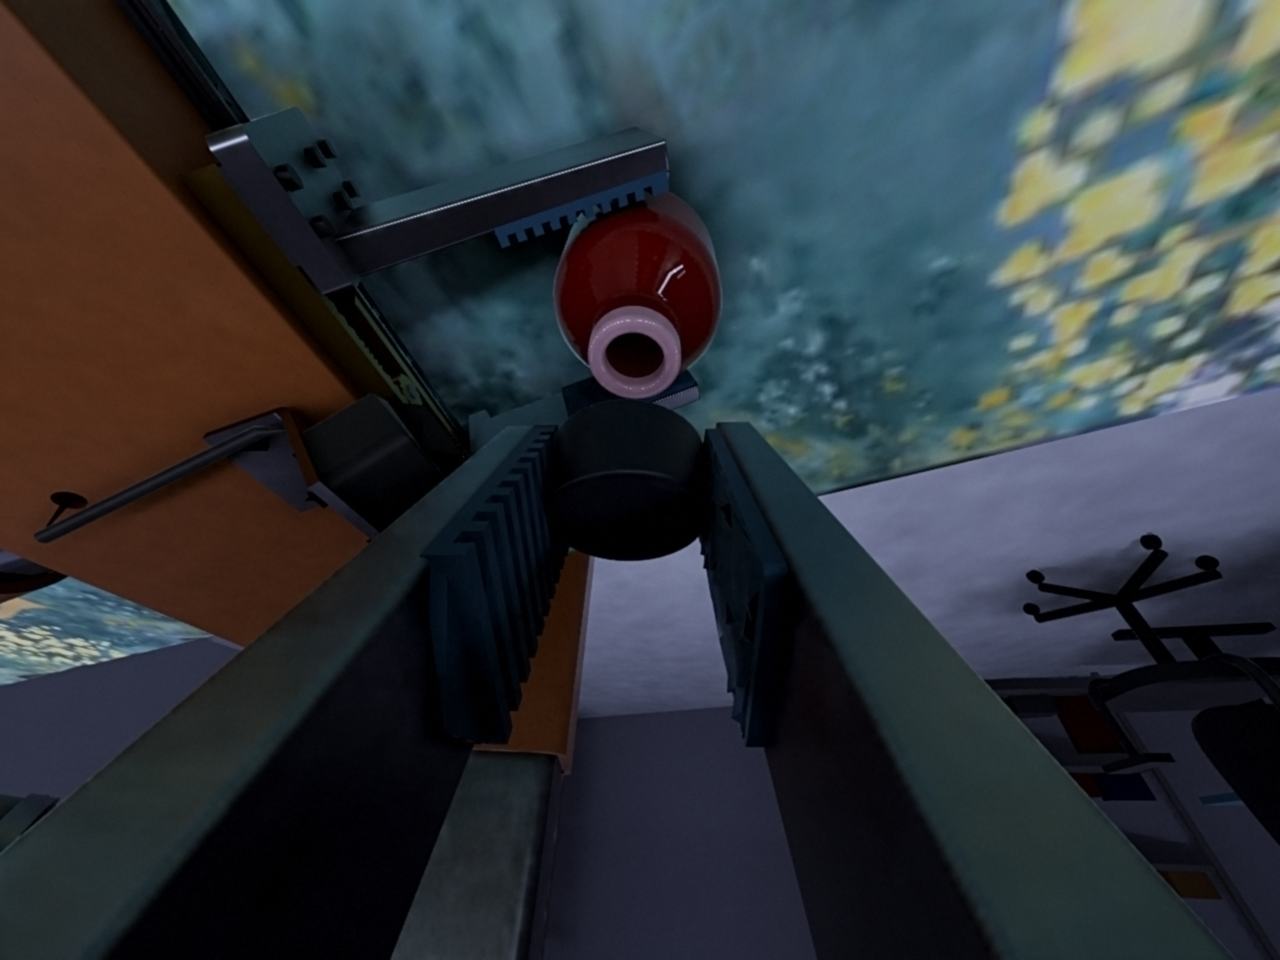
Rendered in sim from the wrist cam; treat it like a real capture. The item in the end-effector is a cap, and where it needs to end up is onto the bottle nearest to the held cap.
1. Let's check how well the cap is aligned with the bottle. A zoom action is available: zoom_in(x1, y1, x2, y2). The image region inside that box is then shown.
zoom_in(390, 150, 820, 580)
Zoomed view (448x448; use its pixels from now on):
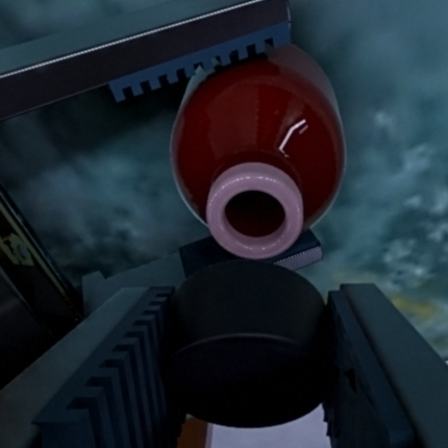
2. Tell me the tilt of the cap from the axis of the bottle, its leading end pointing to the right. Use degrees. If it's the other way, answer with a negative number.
-1
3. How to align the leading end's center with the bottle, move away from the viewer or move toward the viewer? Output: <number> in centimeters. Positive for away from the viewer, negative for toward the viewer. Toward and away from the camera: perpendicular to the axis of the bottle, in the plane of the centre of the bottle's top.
0.4
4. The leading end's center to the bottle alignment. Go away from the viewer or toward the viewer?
away
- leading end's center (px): (248, 319)
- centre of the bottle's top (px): (253, 221)
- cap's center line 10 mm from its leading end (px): (246, 368)
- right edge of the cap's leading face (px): (326, 323)
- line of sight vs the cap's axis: 48°
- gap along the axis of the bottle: 3.4 cm
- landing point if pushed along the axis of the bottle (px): (255, 205)
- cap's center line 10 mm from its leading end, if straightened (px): (245, 366)
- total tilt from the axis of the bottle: 2°
